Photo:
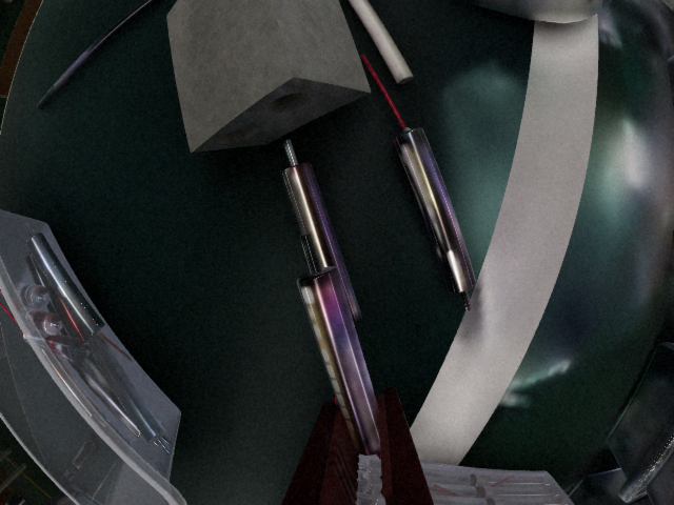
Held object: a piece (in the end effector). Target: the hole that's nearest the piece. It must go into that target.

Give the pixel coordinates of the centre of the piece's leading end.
(305, 234)
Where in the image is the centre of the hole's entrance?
(289, 103)
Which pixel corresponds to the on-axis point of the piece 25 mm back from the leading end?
(332, 323)
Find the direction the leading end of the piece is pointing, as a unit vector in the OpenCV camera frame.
[-0.28, -0.95, -0.10]
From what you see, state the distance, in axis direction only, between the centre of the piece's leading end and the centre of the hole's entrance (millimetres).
34 mm
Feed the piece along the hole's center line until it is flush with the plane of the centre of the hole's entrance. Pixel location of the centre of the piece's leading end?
(270, 112)
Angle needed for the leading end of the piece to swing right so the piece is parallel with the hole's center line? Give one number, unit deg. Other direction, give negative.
0
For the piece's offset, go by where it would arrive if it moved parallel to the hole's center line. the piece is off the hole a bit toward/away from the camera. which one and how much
away, 3 mm
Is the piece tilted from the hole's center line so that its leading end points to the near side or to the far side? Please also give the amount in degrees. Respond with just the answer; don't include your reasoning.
Far side, 4 degrees
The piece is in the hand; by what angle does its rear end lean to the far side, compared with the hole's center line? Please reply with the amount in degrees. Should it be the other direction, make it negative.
-4
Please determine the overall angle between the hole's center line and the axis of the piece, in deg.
4 degrees
